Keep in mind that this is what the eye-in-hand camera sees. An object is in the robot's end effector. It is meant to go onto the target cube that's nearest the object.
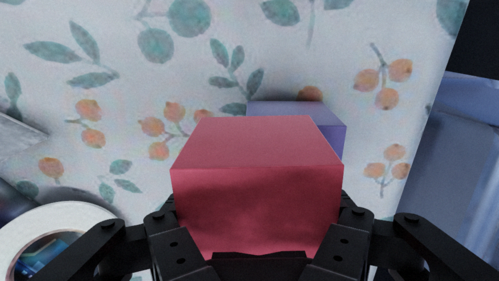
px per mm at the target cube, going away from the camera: 1.2
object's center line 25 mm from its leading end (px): [256, 183]
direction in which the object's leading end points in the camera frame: [0.01, -0.37, 0.93]
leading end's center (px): [256, 164]
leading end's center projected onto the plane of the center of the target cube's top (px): [255, 157]
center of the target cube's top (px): [292, 170]
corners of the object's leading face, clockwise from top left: [200, 117], [309, 114], [304, 205], [210, 207]
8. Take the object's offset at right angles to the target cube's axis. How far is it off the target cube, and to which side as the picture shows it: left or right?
25.1 mm to the left
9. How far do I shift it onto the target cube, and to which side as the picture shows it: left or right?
25.1 mm to the right
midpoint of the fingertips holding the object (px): [256, 195]
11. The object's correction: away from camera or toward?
Away from the camera.
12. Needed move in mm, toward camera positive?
-15.1 mm
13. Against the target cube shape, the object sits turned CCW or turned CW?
CCW
